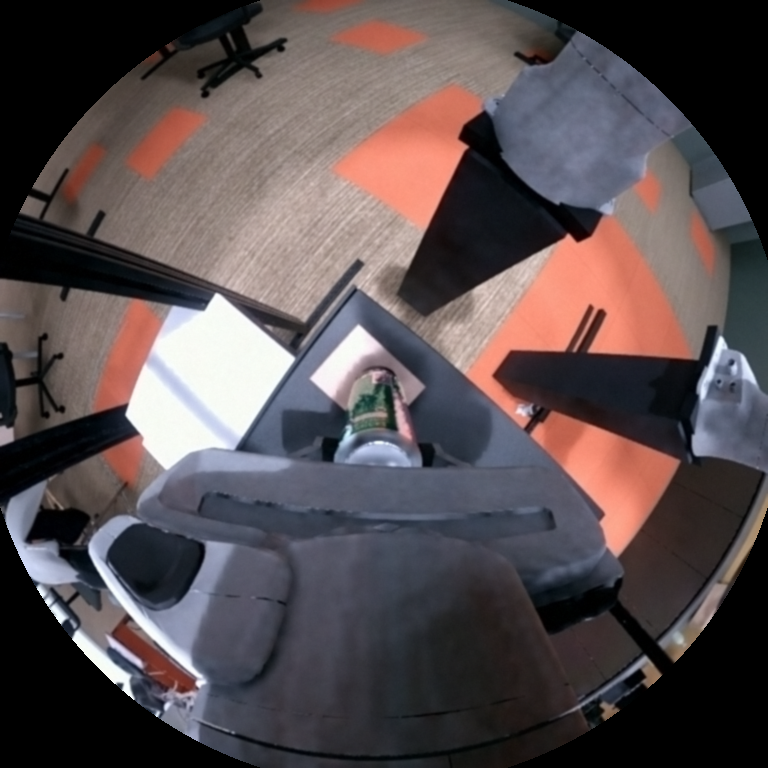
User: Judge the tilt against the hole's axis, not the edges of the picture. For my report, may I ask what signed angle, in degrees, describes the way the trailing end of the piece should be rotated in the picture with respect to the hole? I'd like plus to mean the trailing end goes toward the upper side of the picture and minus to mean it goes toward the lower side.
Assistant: +11°
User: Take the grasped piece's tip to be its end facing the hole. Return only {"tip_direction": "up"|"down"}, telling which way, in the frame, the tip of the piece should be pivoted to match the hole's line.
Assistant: {"tip_direction": "down"}
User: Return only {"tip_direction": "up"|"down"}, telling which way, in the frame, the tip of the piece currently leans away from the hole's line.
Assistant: {"tip_direction": "up"}
